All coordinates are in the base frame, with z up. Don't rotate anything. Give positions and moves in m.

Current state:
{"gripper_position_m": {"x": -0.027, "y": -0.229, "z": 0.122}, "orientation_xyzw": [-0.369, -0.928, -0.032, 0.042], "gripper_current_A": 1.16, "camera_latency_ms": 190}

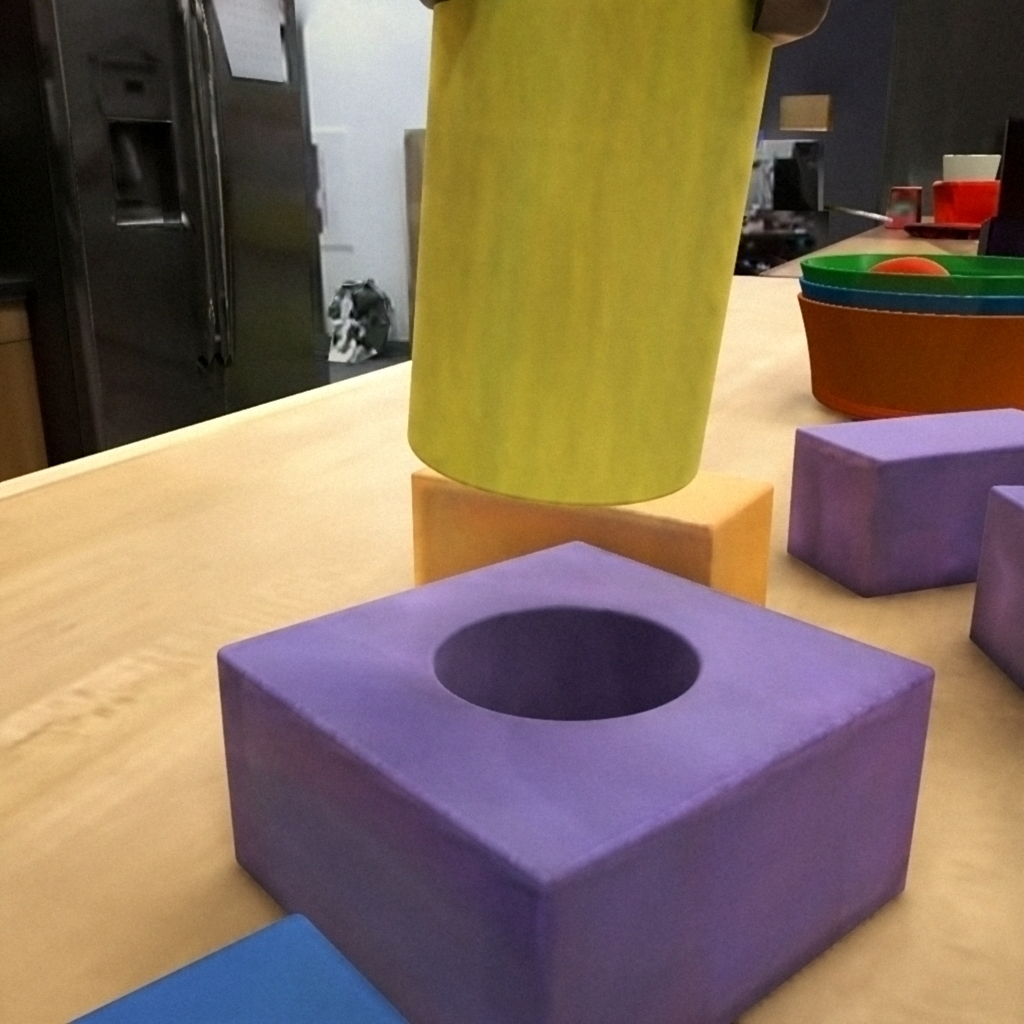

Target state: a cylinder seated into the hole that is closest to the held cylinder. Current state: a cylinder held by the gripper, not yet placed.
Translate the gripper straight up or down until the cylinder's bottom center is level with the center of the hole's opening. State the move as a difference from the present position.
{"x": 0.000, "y": 0.000, "z": -0.033}
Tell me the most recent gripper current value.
1.16 A
